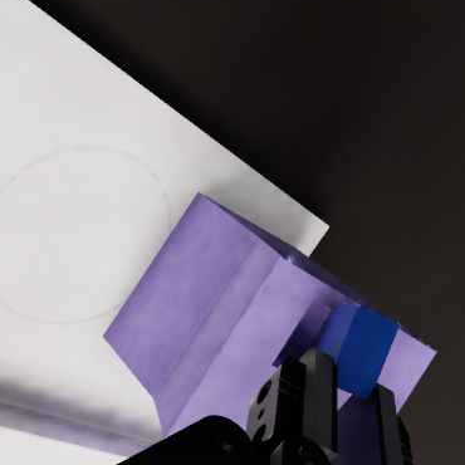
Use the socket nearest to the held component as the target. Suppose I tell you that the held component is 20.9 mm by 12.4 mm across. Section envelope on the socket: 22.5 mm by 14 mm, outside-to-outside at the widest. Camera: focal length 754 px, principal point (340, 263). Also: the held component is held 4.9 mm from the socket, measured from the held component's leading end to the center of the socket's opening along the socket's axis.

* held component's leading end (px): (332, 342)
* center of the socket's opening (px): (312, 342)
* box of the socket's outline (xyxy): [271, 298, 351, 385]
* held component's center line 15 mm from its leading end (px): (349, 348)
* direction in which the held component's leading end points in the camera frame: [-0.32, -0.01, 0.95]
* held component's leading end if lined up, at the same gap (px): (317, 348)
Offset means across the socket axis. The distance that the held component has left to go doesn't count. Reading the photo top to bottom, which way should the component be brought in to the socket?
Toward the bottom
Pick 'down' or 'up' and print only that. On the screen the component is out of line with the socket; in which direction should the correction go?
down
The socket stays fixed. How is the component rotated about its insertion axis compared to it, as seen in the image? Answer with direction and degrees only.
counterclockwise 7 degrees
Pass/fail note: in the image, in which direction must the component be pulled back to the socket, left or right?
Left
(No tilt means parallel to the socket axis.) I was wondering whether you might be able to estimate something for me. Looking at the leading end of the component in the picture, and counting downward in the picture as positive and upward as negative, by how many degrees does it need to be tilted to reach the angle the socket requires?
-12°
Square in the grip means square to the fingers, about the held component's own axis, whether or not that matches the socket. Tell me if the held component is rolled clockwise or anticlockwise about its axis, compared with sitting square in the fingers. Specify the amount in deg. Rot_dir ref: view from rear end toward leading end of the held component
7° anticlockwise
